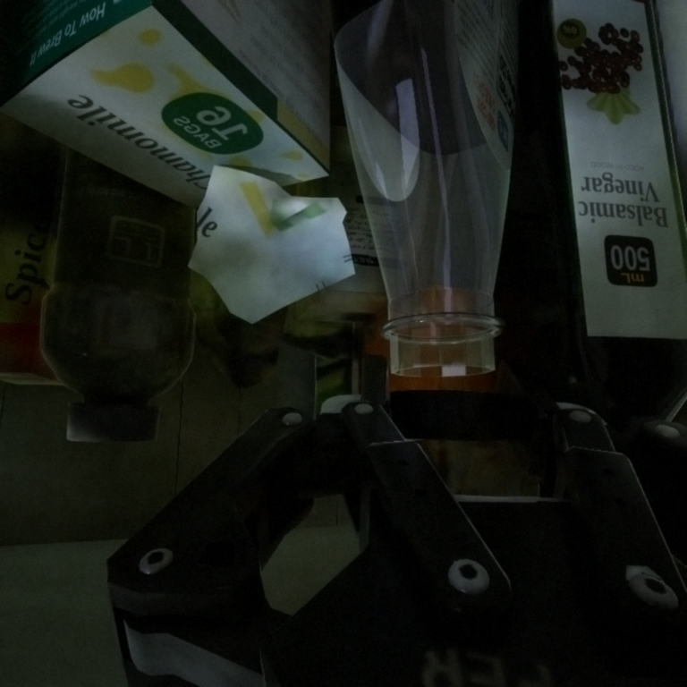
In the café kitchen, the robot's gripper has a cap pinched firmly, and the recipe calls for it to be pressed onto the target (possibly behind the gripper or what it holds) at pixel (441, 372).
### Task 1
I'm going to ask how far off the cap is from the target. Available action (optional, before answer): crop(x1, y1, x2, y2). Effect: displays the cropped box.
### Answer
crop(360, 310, 550, 500)
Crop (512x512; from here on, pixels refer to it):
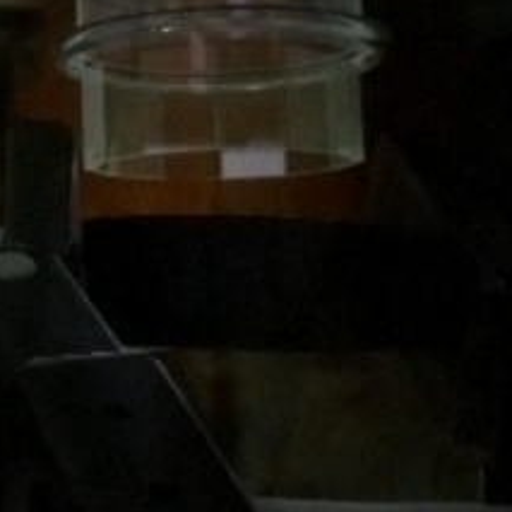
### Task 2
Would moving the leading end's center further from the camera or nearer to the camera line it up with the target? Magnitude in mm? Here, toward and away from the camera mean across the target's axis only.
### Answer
Hard to tell from this view: probably between 10.0 mm nearer and 1.0 mm further. I'd look again from closer, or from another side.
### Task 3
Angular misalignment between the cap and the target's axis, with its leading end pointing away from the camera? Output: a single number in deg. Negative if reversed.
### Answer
-1
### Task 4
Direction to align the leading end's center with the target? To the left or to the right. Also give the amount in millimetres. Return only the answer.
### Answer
left, 0.4 mm
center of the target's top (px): (220, 167)
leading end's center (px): (225, 223)
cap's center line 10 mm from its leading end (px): (226, 304)
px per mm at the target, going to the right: 8.4
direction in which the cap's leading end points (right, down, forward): [0.02, -0.99, 0.16]
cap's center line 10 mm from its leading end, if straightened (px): (227, 304)
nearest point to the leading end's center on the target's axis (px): (221, 219)
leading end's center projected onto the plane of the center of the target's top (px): (223, 172)
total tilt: 1°
